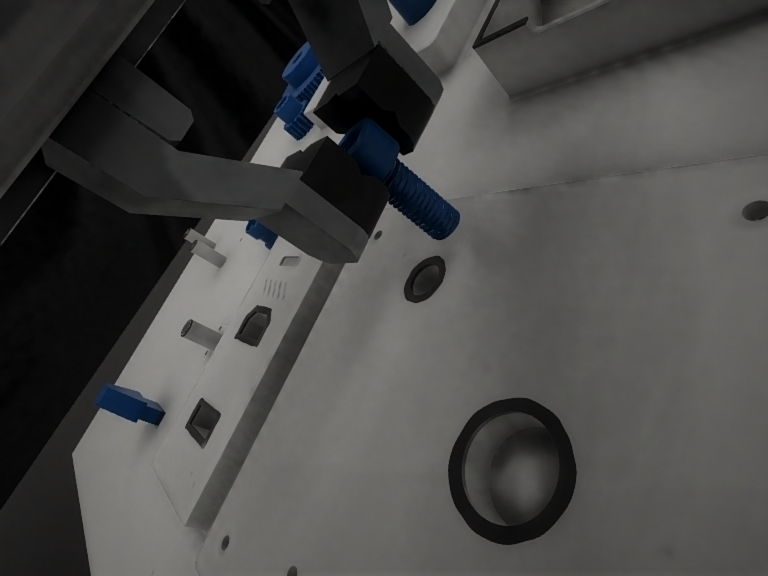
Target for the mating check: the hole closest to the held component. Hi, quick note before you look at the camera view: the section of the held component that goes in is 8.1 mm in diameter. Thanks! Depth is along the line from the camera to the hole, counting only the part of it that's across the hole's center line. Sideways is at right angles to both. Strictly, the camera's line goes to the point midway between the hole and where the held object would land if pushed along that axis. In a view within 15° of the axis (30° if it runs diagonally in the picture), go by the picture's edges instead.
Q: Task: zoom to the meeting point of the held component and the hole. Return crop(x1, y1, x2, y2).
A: crop(320, 70, 600, 350)
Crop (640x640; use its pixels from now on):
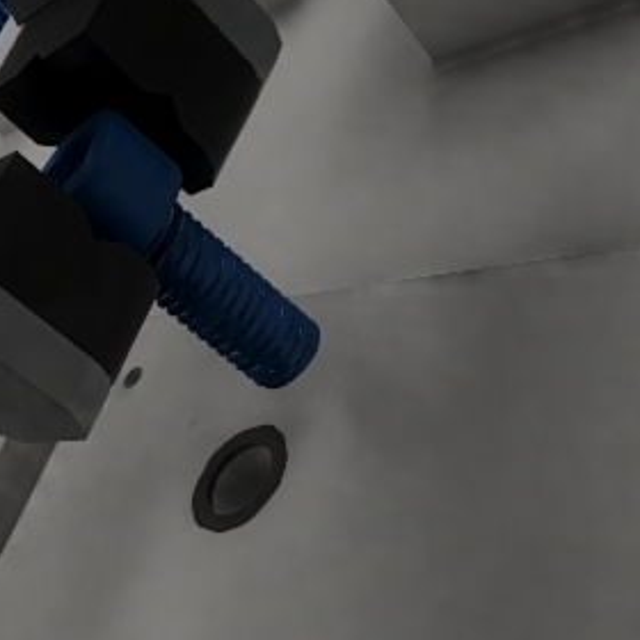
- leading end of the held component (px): (288, 356)
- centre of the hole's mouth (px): (238, 478)
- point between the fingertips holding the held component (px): (159, 260)
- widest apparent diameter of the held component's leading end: 85 px
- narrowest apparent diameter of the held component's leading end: 42 px
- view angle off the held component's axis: 60.3 deg
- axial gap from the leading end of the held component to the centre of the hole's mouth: 8 mm
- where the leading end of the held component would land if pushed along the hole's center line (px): (334, 398)
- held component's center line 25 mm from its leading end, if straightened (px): (106, 189)

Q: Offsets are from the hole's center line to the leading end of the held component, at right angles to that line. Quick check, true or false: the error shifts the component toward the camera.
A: True

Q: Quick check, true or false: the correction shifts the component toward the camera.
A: False

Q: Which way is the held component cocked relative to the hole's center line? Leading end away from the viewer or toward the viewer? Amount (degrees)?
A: toward, 4.6 deg

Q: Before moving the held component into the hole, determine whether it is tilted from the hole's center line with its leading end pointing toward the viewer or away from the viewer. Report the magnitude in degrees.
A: toward, 4.6 deg
